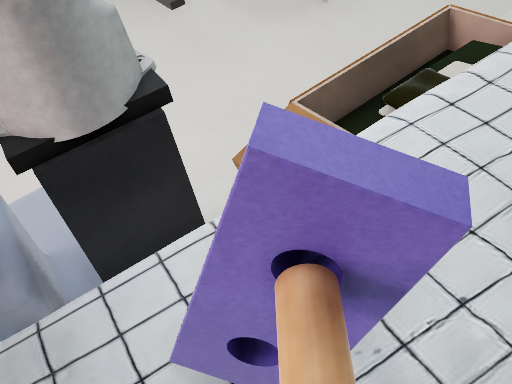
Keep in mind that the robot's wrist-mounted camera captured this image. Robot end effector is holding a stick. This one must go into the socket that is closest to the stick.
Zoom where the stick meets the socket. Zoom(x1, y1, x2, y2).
zoom(230, 174, 440, 384)
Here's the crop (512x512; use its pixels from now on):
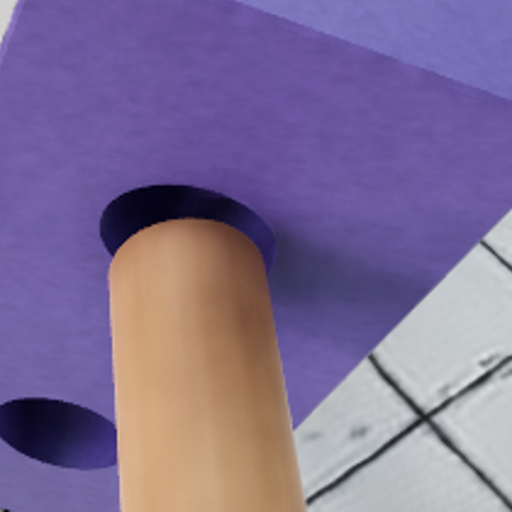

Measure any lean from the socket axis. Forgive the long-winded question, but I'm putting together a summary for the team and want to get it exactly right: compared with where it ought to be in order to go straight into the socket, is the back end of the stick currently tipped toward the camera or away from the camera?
Toward

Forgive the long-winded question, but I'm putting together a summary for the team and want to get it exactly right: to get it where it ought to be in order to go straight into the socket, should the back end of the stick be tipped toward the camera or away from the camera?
Away

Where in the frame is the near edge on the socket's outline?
(196, 187)

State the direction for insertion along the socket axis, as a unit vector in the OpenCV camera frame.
[0.21, -0.71, 0.68]

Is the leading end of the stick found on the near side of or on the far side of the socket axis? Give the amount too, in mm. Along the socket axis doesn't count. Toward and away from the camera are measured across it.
0.3 mm to the near side

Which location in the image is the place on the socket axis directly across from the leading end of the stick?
(182, 267)

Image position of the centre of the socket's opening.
(186, 241)

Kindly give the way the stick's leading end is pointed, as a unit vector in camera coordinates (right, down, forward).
[-0.01, -0.64, 0.77]

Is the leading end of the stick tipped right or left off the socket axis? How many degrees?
13° left

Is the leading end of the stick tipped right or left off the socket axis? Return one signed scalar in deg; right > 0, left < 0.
-13

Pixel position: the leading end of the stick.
(185, 267)

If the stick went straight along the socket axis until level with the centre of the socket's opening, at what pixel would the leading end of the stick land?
(190, 240)
